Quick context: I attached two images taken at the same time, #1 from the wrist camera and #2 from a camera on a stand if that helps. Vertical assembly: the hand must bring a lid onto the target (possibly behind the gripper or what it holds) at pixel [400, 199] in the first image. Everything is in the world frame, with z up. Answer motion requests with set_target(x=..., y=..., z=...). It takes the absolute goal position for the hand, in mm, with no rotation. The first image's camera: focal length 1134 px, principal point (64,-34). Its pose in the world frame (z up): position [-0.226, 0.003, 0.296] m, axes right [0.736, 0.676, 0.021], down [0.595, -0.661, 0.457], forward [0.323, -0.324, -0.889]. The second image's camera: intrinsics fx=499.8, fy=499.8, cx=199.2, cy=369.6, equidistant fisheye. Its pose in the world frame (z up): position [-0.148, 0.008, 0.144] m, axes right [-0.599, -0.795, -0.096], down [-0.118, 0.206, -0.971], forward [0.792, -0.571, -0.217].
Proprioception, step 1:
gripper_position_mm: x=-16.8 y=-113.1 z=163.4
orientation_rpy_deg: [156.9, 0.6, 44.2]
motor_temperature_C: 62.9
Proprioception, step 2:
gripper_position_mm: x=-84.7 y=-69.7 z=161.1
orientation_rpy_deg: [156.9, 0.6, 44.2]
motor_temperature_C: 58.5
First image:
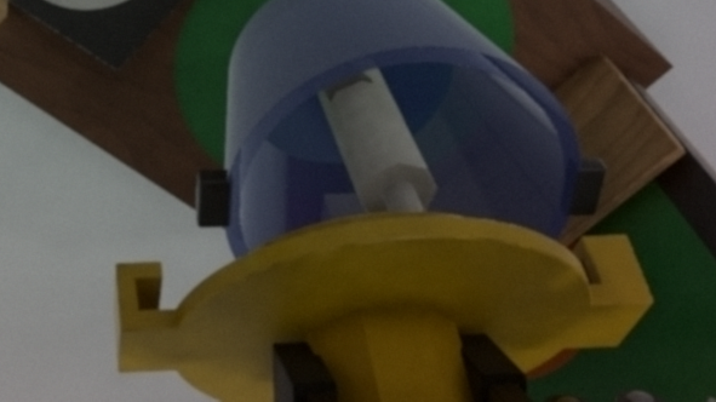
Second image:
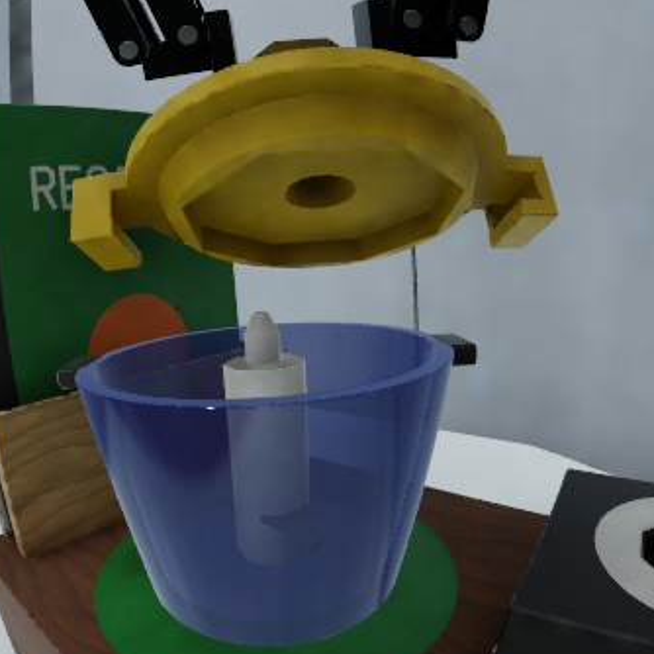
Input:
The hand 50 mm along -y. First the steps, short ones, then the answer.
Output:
Now at x=-84.7 y=-69.7 z=161.1
Move by x=0.0 y=-50.0 z=0.0
x: -84.7 + 0.0 = -84.7
y: -69.7 - 50.0 = -119.7
z: 161.1 + 0.0 = 161.1
Answer: set_target(x=-84.7, y=-119.7, z=161.1)
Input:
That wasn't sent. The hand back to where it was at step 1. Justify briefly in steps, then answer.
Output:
Now at x=-84.7 y=-69.7 z=161.1
Move by x=67.9 y=-43.4 z=2.3
x: -84.7 + 67.9 = -16.8
y: -69.7 - 43.4 = -113.1
z: 161.1 + 2.3 = 163.4
Answer: set_target(x=-16.8, y=-113.1, z=163.4)
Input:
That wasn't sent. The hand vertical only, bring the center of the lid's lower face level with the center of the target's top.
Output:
set_target(x=-84.7, y=-69.7, z=141.6)
